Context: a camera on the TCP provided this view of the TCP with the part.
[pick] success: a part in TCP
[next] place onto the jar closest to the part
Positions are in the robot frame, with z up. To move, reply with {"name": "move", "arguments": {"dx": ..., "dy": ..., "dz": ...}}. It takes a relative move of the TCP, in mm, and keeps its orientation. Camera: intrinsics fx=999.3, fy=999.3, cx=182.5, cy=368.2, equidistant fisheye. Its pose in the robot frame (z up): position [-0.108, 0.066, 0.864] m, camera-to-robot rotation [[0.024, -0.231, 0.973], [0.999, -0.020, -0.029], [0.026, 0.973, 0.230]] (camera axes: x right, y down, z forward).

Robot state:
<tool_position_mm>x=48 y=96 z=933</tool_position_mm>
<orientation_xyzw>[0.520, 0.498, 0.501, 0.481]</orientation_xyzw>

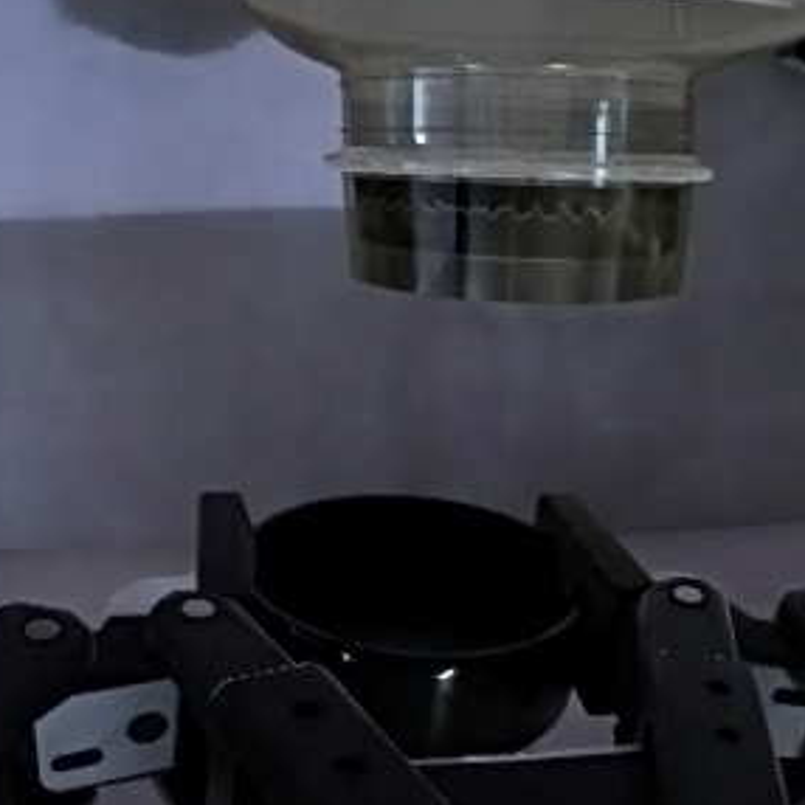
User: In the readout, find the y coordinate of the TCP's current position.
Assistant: 96
